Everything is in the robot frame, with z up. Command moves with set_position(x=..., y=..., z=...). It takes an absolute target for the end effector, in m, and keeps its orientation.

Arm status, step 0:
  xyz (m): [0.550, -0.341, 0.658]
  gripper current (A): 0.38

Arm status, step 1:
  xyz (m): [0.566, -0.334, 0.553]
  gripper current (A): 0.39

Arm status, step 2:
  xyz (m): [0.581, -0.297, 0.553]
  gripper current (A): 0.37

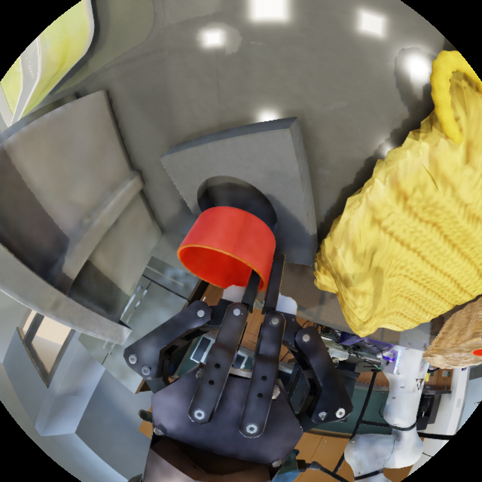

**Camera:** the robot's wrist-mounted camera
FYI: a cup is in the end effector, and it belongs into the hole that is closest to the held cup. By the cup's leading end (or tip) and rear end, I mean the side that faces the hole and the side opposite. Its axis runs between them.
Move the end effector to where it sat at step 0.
set_position(x=0.550, y=-0.341, z=0.658)
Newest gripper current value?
0.37 A
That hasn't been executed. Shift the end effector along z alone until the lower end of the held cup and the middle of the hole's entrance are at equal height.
set_position(x=0.581, y=-0.297, z=0.543)
